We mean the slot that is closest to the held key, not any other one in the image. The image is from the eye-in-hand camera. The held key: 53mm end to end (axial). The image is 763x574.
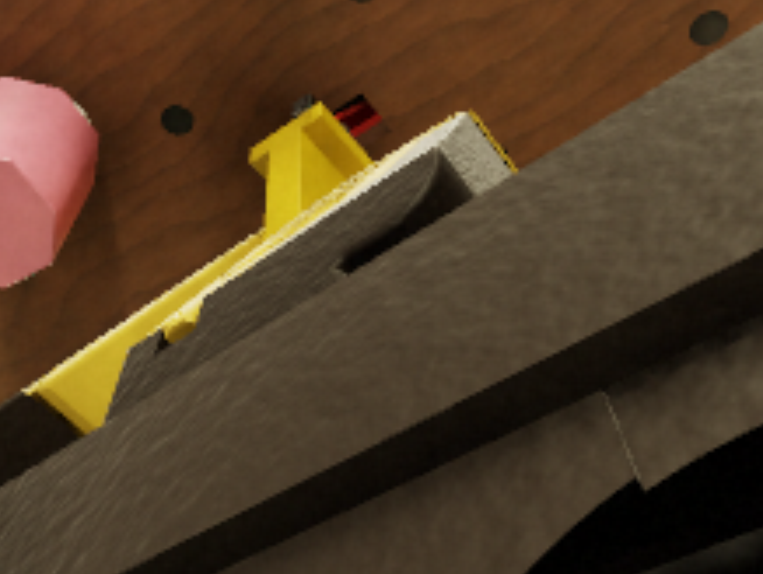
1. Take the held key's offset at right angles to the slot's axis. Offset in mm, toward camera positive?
3 mm
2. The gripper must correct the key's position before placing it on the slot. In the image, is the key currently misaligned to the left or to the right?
To the left
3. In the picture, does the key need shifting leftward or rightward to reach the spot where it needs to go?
It needs shifting rightward.
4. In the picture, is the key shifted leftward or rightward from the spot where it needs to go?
It's shifted leftward.
